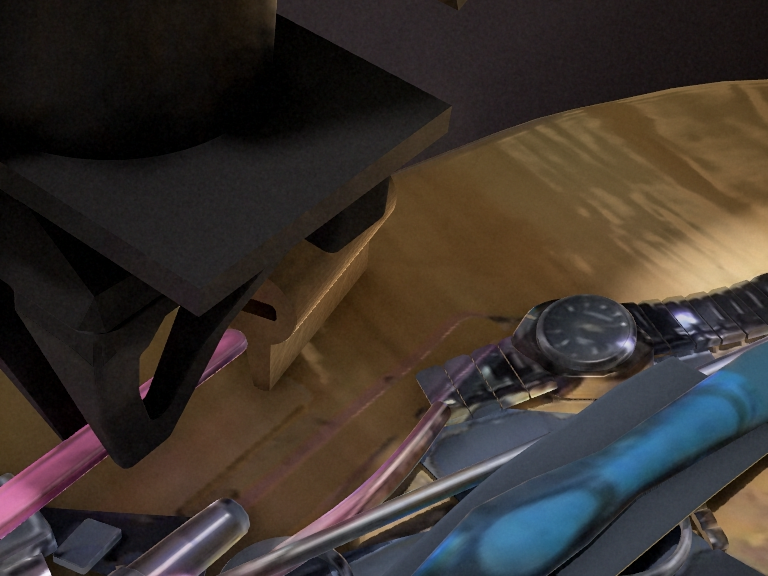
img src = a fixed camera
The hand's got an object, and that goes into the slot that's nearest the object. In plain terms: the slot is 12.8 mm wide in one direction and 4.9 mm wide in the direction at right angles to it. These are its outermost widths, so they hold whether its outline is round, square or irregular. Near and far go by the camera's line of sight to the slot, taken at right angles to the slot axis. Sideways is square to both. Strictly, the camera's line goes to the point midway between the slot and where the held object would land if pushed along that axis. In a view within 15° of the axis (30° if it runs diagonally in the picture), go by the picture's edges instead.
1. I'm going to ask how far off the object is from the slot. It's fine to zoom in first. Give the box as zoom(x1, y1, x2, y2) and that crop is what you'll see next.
zoom(200, 270, 310, 380)
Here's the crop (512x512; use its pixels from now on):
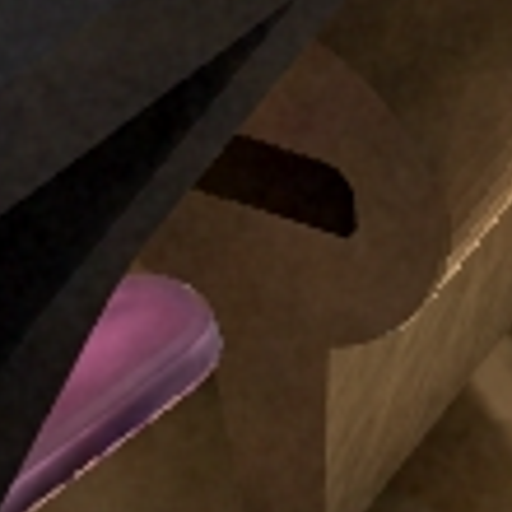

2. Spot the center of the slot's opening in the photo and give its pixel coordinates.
(247, 171)

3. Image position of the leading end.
(182, 294)

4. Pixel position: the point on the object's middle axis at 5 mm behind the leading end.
(116, 343)

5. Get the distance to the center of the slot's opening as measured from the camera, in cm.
36.1 cm

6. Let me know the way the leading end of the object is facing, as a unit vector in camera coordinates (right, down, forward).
[0.60, -0.46, 0.65]

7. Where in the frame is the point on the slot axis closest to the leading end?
(151, 282)

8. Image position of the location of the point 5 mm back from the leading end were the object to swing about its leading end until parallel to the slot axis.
(132, 353)

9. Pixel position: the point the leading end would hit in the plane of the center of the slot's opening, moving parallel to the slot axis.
(277, 183)

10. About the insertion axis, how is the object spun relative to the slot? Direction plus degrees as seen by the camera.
CCW 13°

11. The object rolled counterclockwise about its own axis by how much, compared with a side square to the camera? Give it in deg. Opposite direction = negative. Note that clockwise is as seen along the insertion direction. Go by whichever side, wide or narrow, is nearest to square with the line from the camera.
-35

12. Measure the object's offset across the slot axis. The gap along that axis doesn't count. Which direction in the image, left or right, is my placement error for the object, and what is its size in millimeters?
Right, 1.6 mm

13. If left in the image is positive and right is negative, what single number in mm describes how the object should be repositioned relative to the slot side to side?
+1.6 mm

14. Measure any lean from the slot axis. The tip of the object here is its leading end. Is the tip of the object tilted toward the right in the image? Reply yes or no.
yes

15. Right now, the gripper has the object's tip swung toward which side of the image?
Right
